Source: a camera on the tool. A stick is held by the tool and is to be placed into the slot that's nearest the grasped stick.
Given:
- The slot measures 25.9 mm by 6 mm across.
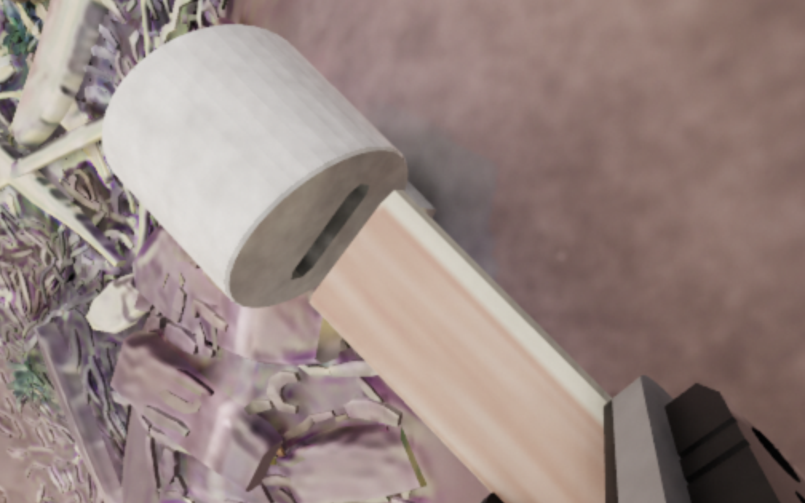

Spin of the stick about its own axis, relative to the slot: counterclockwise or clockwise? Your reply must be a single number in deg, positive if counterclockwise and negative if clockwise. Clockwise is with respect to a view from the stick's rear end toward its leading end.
1
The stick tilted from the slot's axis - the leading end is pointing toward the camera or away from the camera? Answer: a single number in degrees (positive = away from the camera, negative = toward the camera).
-1
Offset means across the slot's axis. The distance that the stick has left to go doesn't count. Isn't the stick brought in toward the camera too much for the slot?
Yes
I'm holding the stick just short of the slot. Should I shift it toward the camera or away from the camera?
I should shift it away from the camera.
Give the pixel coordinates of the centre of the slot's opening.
(329, 233)
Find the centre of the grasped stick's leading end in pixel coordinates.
(354, 248)
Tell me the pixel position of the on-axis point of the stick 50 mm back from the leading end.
(579, 479)
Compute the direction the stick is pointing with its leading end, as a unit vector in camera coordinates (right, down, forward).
[-0.71, -0.71, 0.07]
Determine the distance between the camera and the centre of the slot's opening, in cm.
9.7 cm
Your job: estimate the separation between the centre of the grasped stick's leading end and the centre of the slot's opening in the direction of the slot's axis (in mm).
12.1 mm
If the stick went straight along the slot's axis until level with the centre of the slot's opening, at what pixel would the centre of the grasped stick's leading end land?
(303, 196)
